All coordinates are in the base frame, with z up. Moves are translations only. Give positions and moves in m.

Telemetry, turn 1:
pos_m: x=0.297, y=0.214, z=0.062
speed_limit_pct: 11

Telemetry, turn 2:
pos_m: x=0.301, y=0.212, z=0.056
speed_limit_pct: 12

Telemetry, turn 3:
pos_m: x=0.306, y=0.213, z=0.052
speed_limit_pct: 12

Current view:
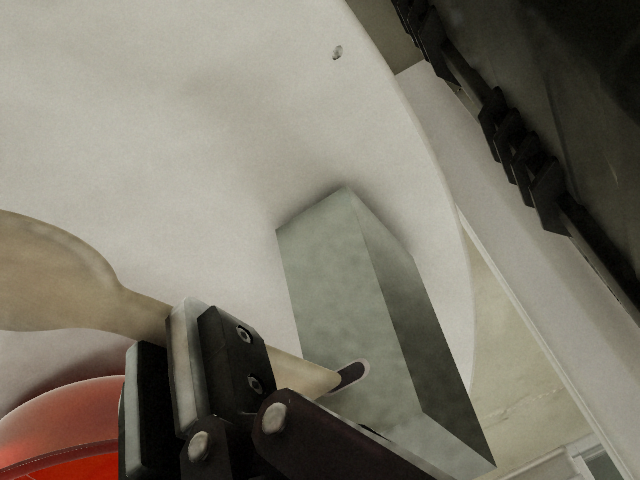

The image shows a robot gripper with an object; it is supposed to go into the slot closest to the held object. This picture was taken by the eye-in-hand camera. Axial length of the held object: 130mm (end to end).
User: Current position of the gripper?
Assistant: x=0.306, y=0.213, z=0.052

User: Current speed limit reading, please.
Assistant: 12%
